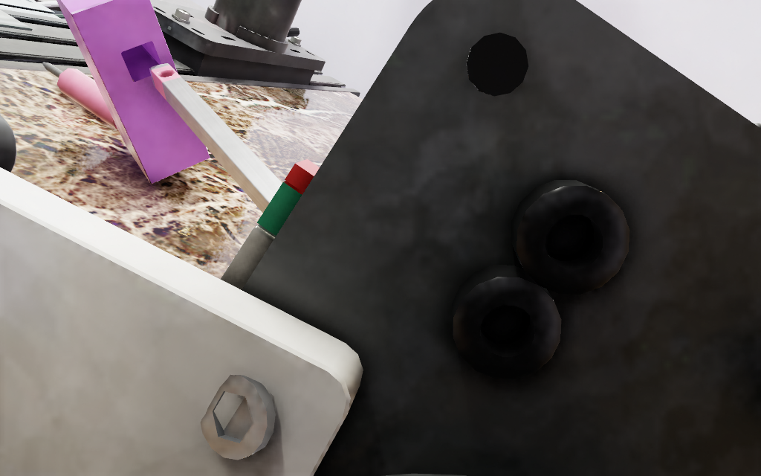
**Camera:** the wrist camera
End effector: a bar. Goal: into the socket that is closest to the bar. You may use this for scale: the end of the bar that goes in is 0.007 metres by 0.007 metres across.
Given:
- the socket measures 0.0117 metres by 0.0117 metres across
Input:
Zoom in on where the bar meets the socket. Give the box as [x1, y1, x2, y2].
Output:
[120, 20, 220, 120]
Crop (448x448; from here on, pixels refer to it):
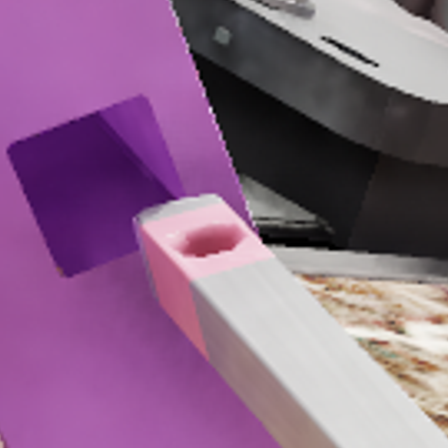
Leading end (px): (162, 220)
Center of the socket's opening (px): (103, 187)
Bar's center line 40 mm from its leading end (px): (335, 412)
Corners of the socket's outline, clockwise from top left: (3, 146), (145, 92), (198, 226), (61, 280)
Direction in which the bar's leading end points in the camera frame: [-0.54, -0.51, 0.67]
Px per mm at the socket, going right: 12.8
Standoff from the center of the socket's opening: 0.4 mm
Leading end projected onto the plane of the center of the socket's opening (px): (160, 218)
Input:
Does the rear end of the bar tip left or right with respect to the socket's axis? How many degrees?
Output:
Right, 0.4°
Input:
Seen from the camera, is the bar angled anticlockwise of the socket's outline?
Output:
No
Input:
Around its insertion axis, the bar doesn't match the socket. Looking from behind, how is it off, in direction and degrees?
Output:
Clockwise by 6.7°
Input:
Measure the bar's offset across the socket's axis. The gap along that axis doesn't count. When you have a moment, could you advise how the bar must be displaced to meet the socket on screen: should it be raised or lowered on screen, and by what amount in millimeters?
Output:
Raised, 3.5 mm
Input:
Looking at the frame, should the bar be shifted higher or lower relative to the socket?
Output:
Higher
